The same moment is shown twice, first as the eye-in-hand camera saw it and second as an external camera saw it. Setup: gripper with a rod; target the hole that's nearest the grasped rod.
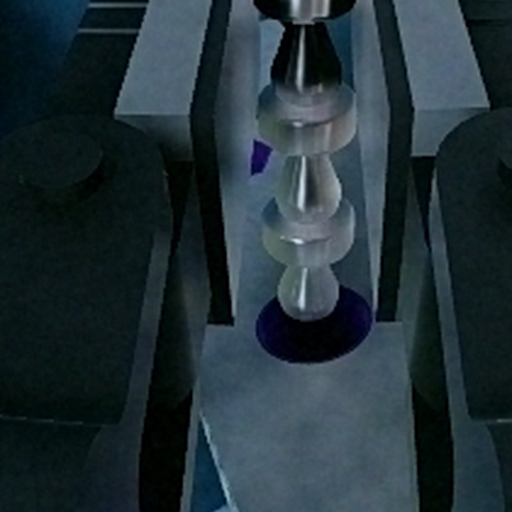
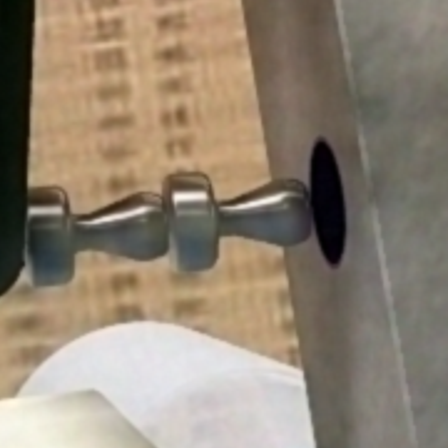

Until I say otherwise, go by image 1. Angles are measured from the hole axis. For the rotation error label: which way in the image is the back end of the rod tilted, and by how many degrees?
Right, 6°

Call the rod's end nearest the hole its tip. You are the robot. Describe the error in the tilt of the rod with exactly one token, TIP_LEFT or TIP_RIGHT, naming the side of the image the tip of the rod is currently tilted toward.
TIP_LEFT
